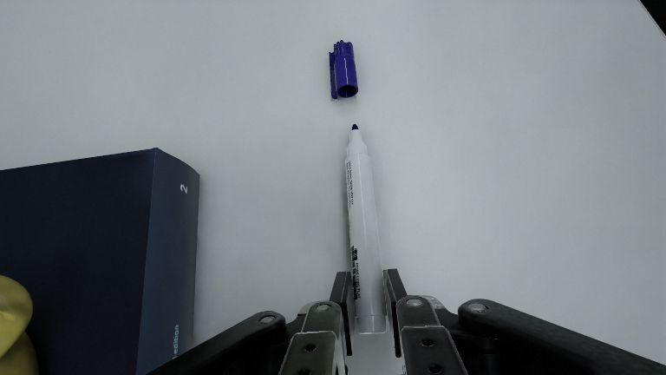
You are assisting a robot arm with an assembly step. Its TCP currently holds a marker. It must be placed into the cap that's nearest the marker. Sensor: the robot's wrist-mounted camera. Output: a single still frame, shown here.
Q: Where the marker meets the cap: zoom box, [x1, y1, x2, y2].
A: [280, 60, 410, 190]
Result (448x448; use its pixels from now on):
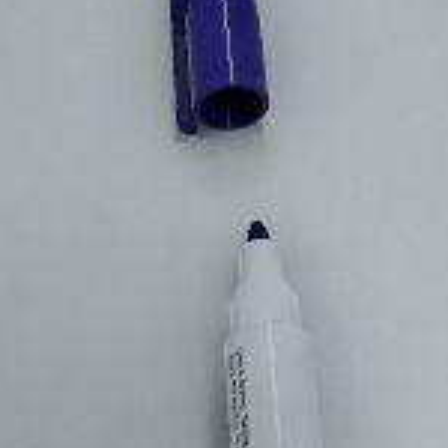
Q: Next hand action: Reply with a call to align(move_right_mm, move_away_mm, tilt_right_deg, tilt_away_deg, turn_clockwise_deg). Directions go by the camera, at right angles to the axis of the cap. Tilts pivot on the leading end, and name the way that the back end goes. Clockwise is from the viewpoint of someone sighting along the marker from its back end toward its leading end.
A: align(-2.7, 3.3, 1, 12, 0)
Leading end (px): (256, 221)
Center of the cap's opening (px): (231, 108)
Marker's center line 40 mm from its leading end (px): (272, 401)
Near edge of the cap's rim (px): (229, 87)
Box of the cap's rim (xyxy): [198, 87, 263, 127]
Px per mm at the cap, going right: 5.0
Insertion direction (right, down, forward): [-0.07, -0.95, 0.30]
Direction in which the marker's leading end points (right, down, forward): [-0.03, -0.87, 0.49]
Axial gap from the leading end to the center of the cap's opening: 28.0 mm
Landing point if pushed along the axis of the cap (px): (243, 96)
